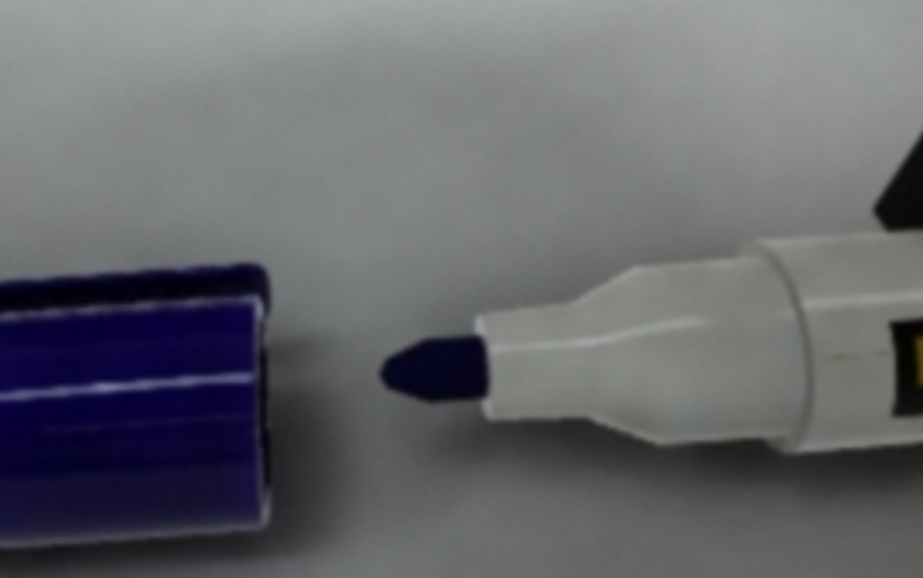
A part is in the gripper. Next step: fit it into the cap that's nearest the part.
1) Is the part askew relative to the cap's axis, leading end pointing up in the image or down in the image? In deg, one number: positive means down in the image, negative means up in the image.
0
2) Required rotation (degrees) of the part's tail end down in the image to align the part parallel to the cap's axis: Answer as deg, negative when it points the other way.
0
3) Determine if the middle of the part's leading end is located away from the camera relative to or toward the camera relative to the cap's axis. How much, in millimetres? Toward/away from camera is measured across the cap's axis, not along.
Can't tell exactly from this view: probably between 6.0 mm toward and 14.0 mm away. A closer look or another angle would help.
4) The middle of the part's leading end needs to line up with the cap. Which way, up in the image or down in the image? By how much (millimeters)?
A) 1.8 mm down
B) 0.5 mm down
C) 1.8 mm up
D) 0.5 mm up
A
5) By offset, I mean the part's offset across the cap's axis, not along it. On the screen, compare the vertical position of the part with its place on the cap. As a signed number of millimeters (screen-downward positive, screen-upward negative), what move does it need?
+1.8 mm
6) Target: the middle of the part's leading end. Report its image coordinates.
(379, 374)
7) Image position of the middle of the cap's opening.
(263, 408)
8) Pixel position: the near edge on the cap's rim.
(258, 409)
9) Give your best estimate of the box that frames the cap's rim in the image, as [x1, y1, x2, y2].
[258, 314, 268, 508]
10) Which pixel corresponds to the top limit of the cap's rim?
(260, 313)
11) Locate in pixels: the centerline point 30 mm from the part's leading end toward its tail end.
(785, 343)
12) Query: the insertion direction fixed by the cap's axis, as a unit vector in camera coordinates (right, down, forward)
[-0.99, 0.04, -0.09]
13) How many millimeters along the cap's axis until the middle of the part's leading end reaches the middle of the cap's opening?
8.3 mm
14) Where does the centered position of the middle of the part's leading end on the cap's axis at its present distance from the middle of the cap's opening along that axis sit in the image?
(379, 399)
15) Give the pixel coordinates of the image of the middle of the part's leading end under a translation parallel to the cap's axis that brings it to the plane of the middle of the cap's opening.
(261, 382)
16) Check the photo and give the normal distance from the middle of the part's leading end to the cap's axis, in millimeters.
2.3 mm
